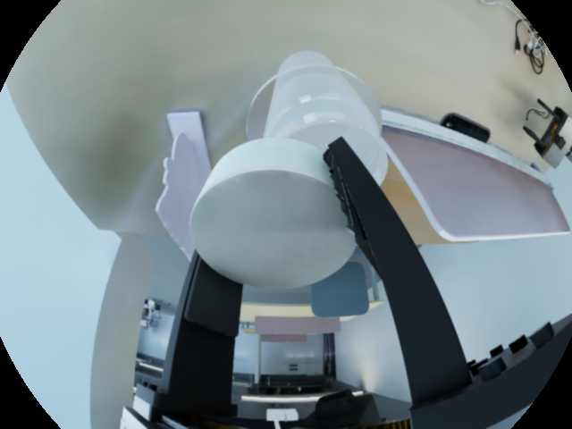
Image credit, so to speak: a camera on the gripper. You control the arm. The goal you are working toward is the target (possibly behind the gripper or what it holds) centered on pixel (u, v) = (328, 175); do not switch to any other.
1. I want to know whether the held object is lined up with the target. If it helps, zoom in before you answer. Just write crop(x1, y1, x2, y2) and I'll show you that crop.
crop(100, 0, 450, 350)
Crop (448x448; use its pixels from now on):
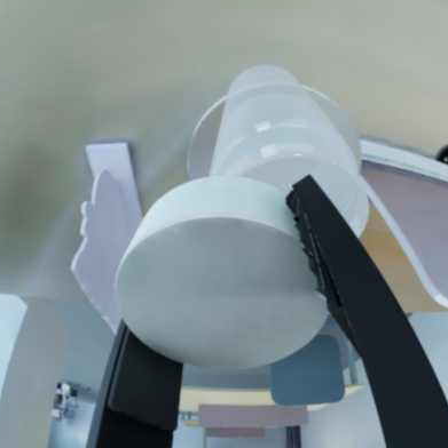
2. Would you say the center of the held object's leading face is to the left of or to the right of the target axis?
left
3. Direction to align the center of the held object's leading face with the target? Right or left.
right
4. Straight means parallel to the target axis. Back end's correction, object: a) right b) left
b
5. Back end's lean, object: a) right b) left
a
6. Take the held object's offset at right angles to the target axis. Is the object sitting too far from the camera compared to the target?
Yes
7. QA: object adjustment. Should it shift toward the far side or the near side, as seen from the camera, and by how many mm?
Near side, 4 mm
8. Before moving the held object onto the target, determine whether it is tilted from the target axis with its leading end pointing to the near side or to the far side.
far side
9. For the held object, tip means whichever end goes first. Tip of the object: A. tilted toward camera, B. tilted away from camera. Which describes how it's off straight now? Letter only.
B
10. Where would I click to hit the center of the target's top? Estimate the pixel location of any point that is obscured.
(292, 224)
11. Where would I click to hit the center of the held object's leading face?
(225, 262)
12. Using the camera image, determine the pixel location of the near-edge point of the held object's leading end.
(210, 175)
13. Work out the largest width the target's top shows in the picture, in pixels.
159 px
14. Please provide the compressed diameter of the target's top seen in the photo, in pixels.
117 px
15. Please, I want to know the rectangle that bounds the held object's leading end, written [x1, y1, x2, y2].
[136, 175, 316, 321]
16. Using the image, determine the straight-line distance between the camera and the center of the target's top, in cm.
11.1 cm
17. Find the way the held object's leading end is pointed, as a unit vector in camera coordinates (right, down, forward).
[-0.01, -0.65, 0.76]
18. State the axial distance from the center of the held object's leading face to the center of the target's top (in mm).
14 mm
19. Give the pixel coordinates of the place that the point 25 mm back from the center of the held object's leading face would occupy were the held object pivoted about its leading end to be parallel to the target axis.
(224, 322)
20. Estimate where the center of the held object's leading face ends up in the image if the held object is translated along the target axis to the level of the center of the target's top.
(226, 235)
